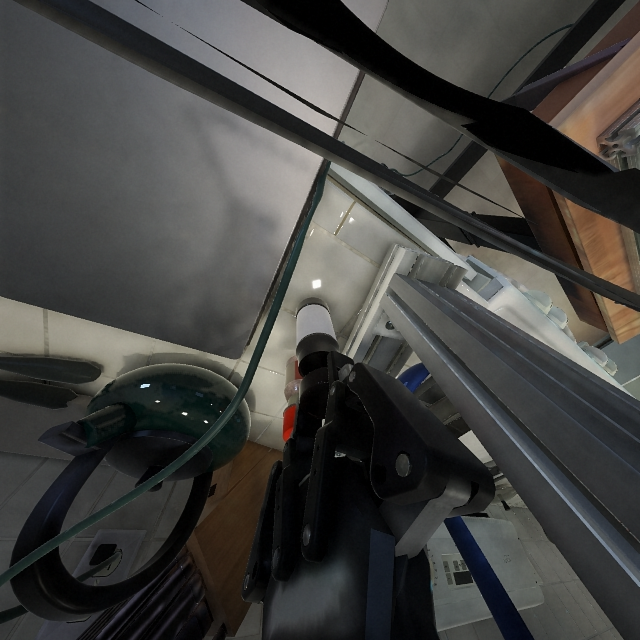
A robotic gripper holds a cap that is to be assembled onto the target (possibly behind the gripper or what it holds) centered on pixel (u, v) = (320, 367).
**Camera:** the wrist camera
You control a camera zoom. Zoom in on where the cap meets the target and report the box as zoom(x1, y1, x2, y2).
zoom(280, 310, 380, 410)
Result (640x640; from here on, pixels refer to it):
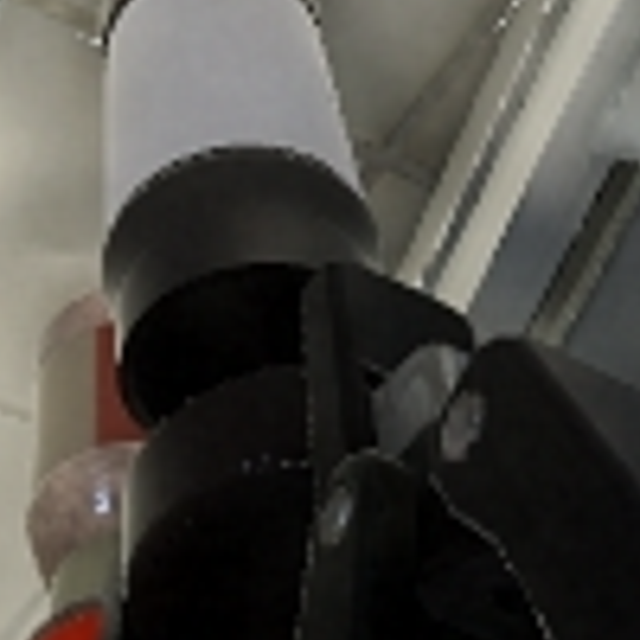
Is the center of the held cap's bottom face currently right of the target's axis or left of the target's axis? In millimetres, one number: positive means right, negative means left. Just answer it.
3.4
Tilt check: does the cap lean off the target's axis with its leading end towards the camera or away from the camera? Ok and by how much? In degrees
Away, 1°
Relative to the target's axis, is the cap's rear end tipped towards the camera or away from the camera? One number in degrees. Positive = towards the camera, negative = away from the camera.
1
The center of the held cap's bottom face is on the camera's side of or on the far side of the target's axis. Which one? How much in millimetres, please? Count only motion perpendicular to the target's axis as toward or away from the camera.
Camera's side, 1.8 mm
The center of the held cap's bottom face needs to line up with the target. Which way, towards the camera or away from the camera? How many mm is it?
Away, 1.8 mm
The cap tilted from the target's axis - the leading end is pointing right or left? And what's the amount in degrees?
0°
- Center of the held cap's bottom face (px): [301, 492]
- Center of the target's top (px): [256, 369]
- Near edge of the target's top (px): [239, 263]
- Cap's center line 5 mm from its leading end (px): [307, 524]
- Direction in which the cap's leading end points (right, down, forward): [-0.10, -0.51, 0.85]
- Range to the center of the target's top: 18.7 cm
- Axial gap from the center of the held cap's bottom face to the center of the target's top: 23.7 mm
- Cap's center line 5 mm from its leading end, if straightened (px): [307, 525]
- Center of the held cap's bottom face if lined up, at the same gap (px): [276, 505]
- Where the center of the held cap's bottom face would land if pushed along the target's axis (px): [279, 357]
